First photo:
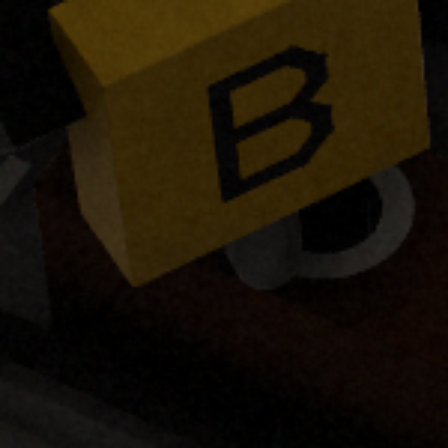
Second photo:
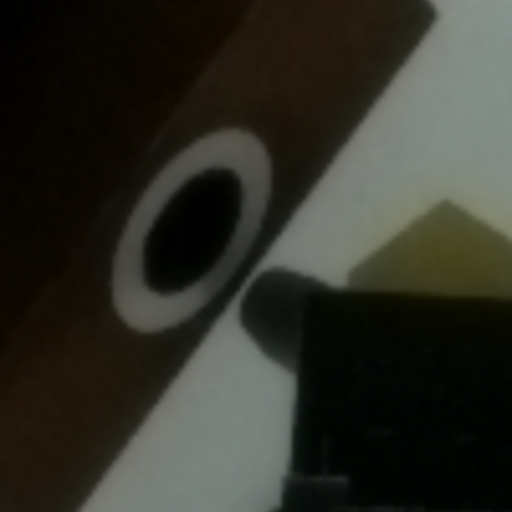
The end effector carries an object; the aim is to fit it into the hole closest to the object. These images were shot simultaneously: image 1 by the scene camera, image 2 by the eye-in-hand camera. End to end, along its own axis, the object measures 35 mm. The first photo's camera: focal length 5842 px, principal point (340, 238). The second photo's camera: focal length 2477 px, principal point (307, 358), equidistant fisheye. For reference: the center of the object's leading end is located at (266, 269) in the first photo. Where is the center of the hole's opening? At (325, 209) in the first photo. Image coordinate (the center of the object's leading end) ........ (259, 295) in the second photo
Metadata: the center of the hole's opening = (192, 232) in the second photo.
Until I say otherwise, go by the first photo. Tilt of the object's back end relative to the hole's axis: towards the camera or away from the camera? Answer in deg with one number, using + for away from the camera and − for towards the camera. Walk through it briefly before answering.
Leading end at (266, 269)
30 mm back along its center line: (236, 19)
If it were straight, that would be at (243, 20)
The difference has a component of 1.6 px away from the camera
At about 10.23 px/mm, that's 1.6 / 10.23 = 0.2 mm
Its back end leans asin(0.2 / 30) = 0° that way
=> 0
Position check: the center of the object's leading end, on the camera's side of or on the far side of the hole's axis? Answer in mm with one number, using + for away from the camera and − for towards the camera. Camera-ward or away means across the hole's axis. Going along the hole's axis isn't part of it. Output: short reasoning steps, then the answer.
The first photo: leading end at (266, 269), hole at (325, 209)
The second photo: leading end at (259, 295), hole at (192, 232)
Let g be the gap along the axis, d the offset away from the first photo's camera, and s the offset to the right in the first photo
s ≈ -5.0 mm
In the first photo it looks -4.3 mm out along the axis: 0.63 g + 0.78 d + 0.01 s = -4.3
In the second photo it looks 5.8 mm out along the axis: 0.85 g - 0.46 d - 0.25 s = 5.8
Solving: g = 1.7 mm, d = -6.8 mm
=> -6.8
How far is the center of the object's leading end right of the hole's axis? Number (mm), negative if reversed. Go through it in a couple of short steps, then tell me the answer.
Leading end at (266, 269), hole at (325, 209)
Gap along the axis ≈ 1.7 mm
Pushed straight in, it lands at (268, 282)
Its miss has a component of 63.5 px left
Scale that way ≈ 12.7 px/mm
Offset = 63.5 / 12.7 = 5.0 mm
=> -5.0
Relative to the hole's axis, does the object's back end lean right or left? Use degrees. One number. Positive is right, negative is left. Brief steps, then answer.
Leading end at (266, 269)
30 mm back along its center line: (236, 19)
If it were straight, that would be at (243, 20)
The difference has a component of 6.9 px left
At about 13.48 px/mm, that's 6.9 / 13.48 = 0.5 mm
Its back end leans asin(0.5 / 30) = 1° that way, so its leading end points right
=> -1
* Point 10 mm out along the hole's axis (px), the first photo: (318, 128)
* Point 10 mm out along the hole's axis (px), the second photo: (313, 309)
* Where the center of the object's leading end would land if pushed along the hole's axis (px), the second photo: (240, 283)
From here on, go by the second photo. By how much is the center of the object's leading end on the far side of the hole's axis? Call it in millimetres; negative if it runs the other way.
8.4
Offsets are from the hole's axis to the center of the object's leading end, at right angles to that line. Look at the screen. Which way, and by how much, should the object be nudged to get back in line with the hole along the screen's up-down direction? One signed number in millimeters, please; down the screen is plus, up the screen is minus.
-1.0 mm
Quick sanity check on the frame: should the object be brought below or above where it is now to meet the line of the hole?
Above
